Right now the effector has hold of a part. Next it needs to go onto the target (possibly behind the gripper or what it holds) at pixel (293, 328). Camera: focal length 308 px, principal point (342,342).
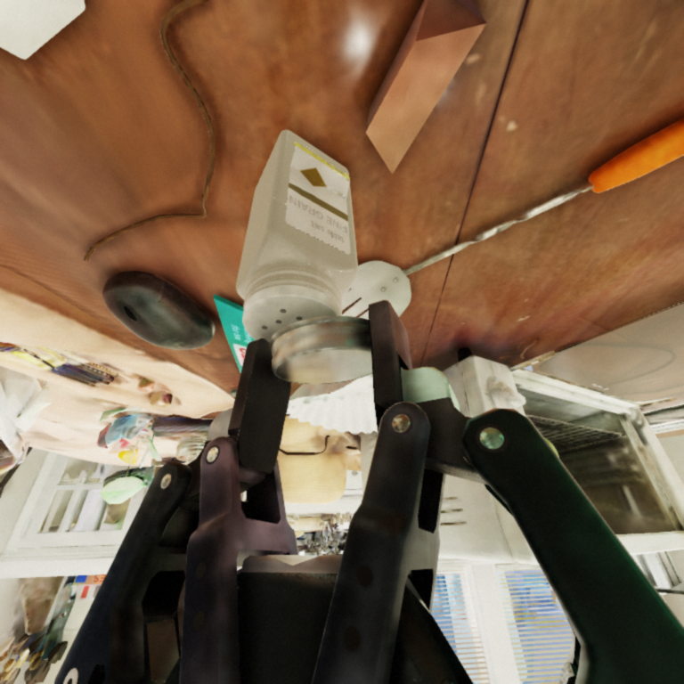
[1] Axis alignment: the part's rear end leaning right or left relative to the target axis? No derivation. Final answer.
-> Right
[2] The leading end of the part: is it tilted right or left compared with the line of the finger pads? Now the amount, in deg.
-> 0°
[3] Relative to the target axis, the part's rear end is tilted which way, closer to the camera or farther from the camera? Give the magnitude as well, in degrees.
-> Farther, 9°
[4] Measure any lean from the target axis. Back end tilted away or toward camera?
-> away
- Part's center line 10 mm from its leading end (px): (330,366)
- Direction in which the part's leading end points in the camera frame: [-0.10, -0.92, 0.38]
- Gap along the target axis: 6.8 mm
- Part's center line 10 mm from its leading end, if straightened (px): (328,364)
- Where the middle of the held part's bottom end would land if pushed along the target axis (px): (328,327)
